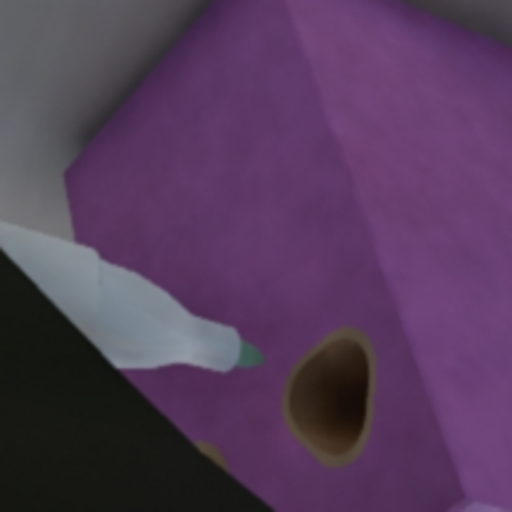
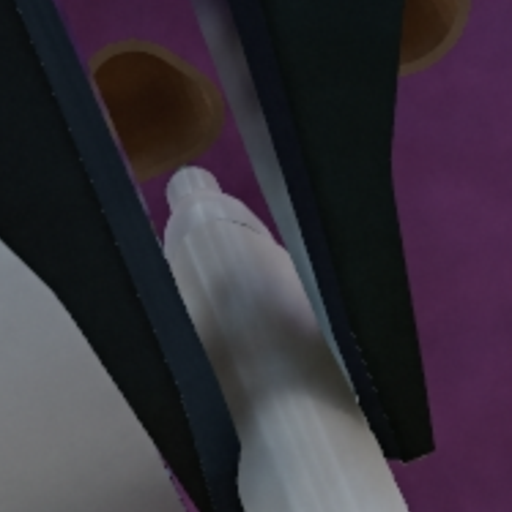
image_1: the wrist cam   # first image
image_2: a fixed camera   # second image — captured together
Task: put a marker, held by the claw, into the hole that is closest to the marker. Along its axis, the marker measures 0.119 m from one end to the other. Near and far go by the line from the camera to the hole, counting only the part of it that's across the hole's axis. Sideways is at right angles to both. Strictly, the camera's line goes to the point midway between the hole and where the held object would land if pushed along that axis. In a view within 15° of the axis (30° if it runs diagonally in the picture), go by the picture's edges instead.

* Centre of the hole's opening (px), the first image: (330, 396)
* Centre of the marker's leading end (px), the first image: (262, 359)
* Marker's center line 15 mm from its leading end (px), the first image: (152, 329)
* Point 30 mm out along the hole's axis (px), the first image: (107, 334)
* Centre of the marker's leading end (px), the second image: (183, 170)
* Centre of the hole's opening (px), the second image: (142, 114)
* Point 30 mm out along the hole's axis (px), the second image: (193, 242)
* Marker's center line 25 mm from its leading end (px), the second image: (228, 279)
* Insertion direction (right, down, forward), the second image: [-0.09, -0.35, 0.93]
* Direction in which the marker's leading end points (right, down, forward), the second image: [-0.09, -0.35, 0.93]
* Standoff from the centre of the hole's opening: 7 mm
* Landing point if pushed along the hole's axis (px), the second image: (171, 140)
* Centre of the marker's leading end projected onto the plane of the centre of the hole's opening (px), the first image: (313, 374)
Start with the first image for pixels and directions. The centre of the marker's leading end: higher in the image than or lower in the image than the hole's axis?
Higher
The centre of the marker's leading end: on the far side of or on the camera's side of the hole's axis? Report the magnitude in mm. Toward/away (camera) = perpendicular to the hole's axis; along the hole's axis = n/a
4 mm to the far side
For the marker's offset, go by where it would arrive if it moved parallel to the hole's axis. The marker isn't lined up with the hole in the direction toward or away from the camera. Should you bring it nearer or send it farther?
Nearer
